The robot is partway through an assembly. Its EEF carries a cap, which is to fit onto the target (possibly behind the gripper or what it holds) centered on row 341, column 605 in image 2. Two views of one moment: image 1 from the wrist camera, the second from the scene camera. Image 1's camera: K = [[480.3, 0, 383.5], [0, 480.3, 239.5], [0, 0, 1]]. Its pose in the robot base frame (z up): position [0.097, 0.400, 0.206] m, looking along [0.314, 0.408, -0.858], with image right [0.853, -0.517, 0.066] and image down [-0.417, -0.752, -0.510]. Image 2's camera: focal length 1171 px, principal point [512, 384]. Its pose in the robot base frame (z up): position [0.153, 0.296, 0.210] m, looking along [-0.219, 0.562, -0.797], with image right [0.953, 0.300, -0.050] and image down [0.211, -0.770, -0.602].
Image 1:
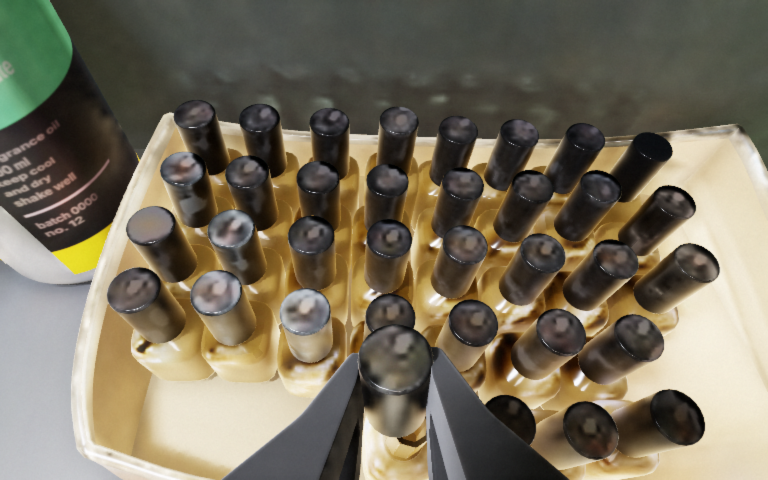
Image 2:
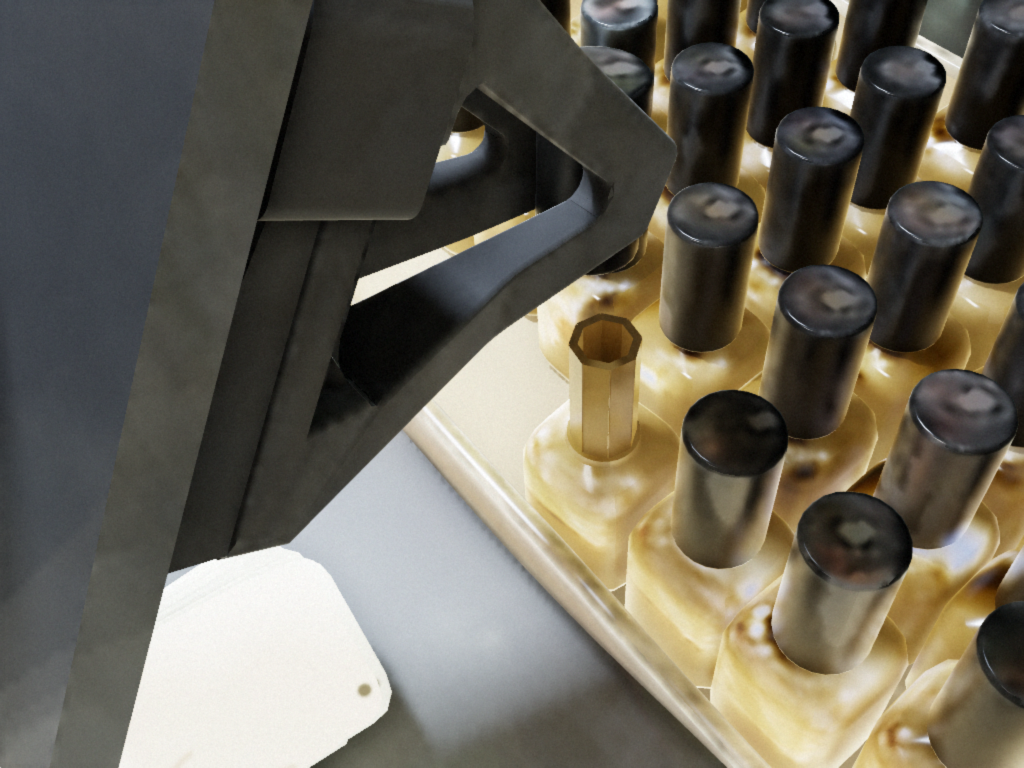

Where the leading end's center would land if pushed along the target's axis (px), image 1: [390, 418]
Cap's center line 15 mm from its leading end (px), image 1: [395, 383]
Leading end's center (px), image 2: [586, 246]
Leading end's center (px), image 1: [395, 406]

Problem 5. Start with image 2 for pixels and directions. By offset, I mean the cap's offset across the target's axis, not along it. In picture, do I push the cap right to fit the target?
Yes

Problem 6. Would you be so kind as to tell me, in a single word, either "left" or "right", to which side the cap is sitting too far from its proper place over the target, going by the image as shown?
left

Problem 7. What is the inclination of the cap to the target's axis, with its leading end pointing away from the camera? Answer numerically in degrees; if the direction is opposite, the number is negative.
-9.0

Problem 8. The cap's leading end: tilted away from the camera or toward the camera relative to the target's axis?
Toward
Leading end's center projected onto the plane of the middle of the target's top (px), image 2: [586, 315]
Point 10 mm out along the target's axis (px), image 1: [416, 418]
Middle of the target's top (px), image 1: [412, 425]
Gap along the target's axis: 16 mm
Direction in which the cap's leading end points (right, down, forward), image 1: [0.02, 0.62, 0.78]
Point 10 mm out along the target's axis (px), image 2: [606, 300]

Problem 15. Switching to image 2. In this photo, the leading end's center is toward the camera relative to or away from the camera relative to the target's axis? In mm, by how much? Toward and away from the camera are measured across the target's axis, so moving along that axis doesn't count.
5 mm away
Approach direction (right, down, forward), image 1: [-0.07, 0.51, 0.86]

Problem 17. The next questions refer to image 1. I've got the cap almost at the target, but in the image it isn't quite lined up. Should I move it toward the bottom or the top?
bottom

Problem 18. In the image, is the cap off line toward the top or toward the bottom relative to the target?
Toward the top
